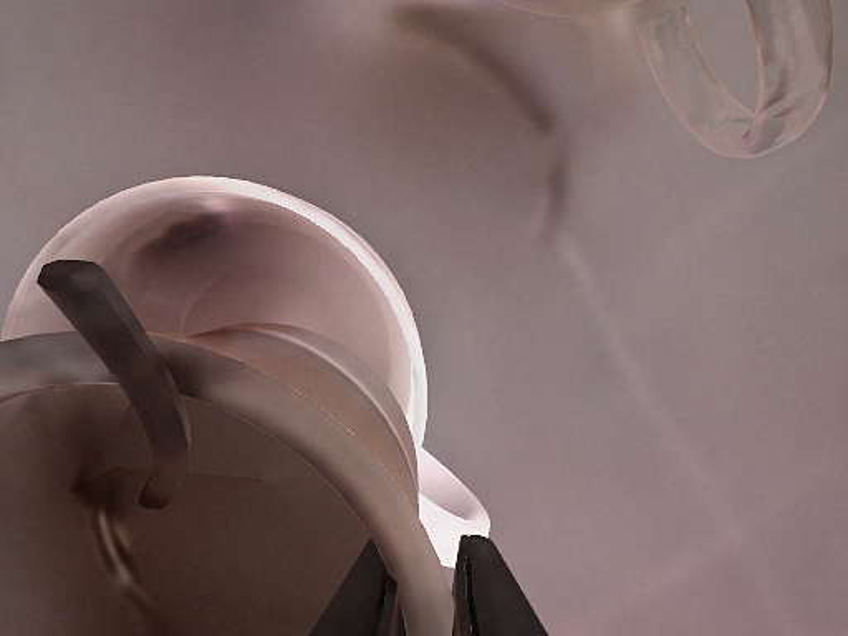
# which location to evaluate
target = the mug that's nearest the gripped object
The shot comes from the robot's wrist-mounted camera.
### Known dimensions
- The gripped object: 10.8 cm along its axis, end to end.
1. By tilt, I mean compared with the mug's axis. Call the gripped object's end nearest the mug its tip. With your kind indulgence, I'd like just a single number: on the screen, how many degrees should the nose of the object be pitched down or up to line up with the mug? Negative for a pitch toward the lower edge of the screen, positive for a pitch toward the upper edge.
+4°

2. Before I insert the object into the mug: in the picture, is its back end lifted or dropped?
Lifted

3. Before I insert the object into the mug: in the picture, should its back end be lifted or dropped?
Dropped

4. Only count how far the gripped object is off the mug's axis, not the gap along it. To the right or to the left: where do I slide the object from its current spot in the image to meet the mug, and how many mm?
To the left, 13 mm

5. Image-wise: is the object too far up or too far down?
Too far down
